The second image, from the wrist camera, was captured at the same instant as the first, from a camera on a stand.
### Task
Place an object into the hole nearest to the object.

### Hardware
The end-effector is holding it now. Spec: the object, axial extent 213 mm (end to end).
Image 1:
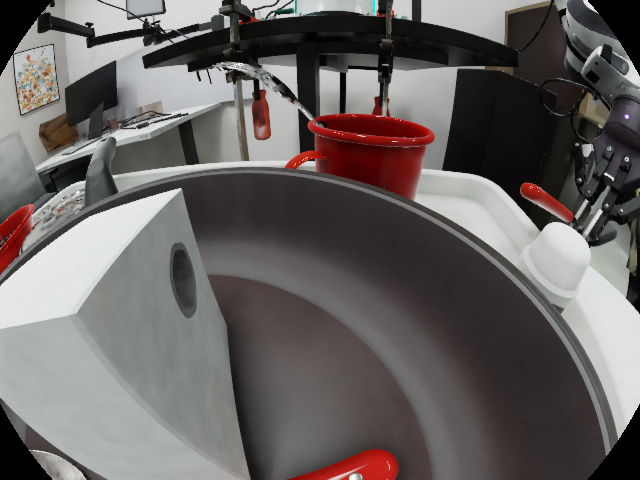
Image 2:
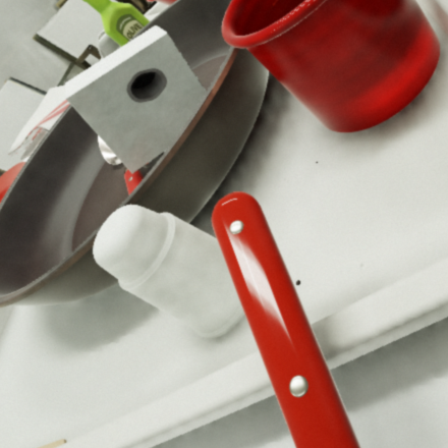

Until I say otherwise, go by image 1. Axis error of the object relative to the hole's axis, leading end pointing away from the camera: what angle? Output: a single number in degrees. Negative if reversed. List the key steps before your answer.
Leading end at (525, 188)
50 mm back along its center line: (553, 206)
If it were straight, that would be at (547, 183)
The difference has a component of 1.8 px towards the camera
At about 1.02 px/mm, that's 1.8 / 1.02 = 1.8 mm
Its rear end leans asin(1.8 / 50) = 2° that way, so its leading end points away from the camera
Final answer: 2
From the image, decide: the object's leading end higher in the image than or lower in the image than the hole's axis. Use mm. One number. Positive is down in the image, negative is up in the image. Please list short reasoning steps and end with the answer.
Leading end at (525, 188), hole at (184, 278)
Gap along the axis ≈ 189.8 mm
Pushed straight in, it lands at (182, 270)
Its miss has a component of 8.3 px up in the image
Scale that way ≈ 3.22 px/mm
Offset = 8.3 / 3.22 = 2.6 mm
Final answer: -2.6
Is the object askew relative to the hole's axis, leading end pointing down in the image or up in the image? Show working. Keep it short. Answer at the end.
Leading end at (525, 188)
50 mm back along its center line: (553, 206)
If it were straight, that would be at (547, 183)
The difference has a component of 23.5 px down in the image
At about 1.27 px/mm, that's 23.5 / 1.27 = 18.5 mm
Its rear end leans asin(18.5 / 50) = 22° that way, so its leading end points up in the image
Final answer: Up
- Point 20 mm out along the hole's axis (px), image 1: (244, 263)
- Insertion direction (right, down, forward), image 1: [-0.93, 0.23, -0.28]
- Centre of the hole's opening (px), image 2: (147, 85)
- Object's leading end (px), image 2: (228, 196)
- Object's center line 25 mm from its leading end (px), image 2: (251, 254)
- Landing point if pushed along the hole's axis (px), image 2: (146, 82)
